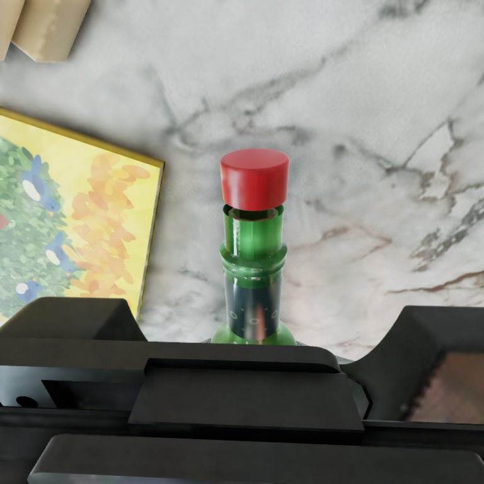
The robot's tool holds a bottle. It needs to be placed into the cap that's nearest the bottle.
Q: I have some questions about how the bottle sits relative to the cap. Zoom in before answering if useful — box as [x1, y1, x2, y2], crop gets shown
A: [180, 160, 400, 380]
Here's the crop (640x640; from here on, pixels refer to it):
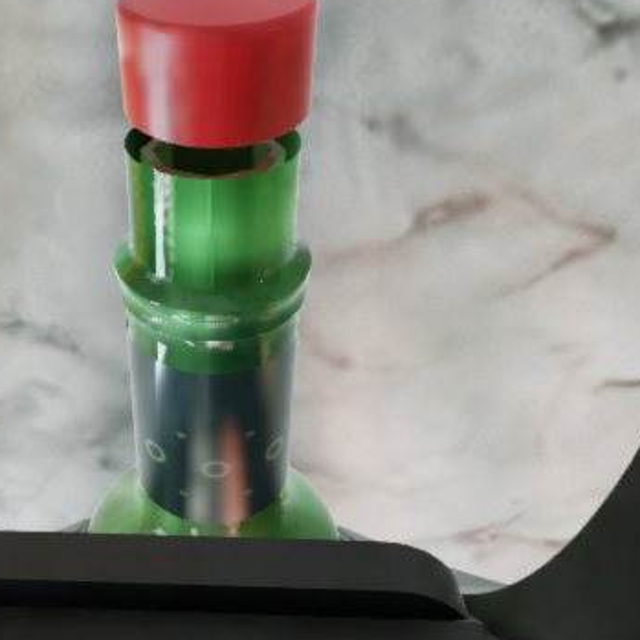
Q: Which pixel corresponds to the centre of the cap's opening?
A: x=216, y=103
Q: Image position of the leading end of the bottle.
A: x=212, y=139
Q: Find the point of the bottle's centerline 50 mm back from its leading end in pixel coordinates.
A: x=212, y=425
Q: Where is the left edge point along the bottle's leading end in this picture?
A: x=124, y=140
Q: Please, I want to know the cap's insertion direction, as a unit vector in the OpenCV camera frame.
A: [-0.04, -0.81, -0.58]
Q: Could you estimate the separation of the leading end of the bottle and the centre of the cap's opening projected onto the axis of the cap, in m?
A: 0.0039 m
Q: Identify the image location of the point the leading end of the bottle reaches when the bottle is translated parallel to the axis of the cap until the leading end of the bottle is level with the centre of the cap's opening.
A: x=212, y=111
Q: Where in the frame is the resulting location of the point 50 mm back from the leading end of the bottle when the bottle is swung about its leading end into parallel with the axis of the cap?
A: x=215, y=408
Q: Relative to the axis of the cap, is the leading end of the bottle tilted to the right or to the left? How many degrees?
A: Right, 1 degree
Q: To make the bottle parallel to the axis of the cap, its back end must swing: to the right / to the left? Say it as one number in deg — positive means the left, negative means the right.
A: -1
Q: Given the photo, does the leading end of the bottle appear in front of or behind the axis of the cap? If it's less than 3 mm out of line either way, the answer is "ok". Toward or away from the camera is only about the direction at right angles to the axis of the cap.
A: ok
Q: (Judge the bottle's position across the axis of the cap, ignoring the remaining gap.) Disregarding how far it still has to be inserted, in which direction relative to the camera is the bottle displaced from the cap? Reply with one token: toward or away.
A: toward
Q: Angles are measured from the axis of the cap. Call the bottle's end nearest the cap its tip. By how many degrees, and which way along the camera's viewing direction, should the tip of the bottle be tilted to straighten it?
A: 4° toward the camera
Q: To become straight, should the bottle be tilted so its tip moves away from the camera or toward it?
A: It should be tilted so its tip moves toward the camera.
